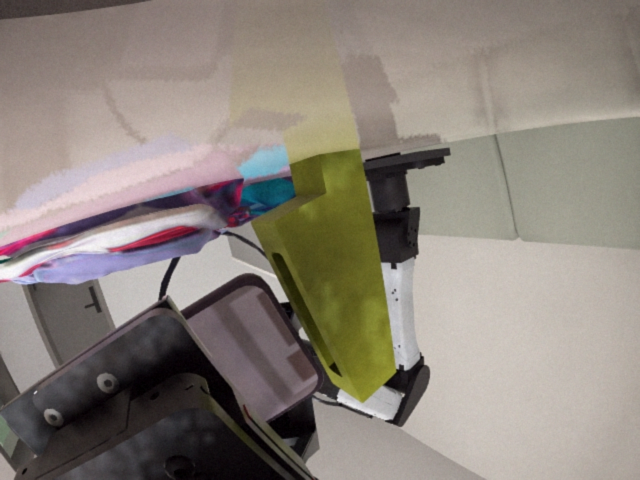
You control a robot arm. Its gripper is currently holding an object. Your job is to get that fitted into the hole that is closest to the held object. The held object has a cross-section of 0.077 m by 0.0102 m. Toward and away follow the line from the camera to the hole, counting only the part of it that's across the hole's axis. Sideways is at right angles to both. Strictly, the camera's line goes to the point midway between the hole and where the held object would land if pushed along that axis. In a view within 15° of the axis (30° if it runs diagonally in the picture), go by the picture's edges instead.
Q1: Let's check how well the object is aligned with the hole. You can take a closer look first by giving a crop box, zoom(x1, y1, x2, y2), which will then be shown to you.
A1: zoom(140, 190, 360, 410)
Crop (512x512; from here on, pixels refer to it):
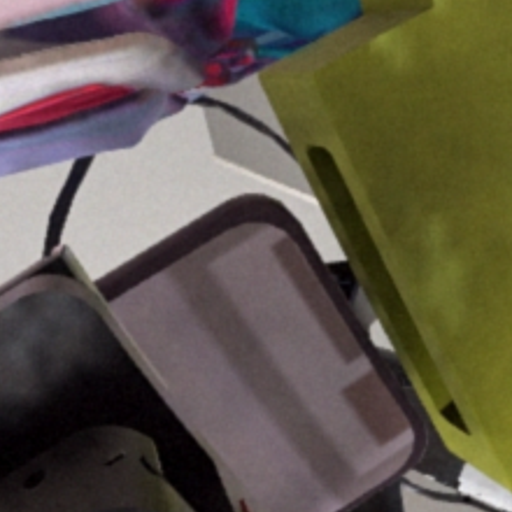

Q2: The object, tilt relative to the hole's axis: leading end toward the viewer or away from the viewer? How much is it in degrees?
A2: 10° toward

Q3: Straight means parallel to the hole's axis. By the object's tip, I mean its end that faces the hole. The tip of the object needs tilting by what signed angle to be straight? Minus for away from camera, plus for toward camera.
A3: -10°

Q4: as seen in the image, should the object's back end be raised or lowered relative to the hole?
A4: it should be lowered.
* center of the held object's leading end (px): [361, 325]
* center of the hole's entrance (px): [392, 304]
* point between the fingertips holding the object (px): [111, 468]
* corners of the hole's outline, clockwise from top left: [301, 142], [329, 148], [473, 438], [441, 417]
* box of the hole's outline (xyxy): [301, 142, 473, 438]
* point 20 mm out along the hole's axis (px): [320, 356]
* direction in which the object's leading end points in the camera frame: [0.82, -0.50, 0.29]
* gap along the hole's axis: 9 mm
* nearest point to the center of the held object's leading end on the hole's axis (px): [361, 326]
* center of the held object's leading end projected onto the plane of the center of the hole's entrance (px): [392, 303]
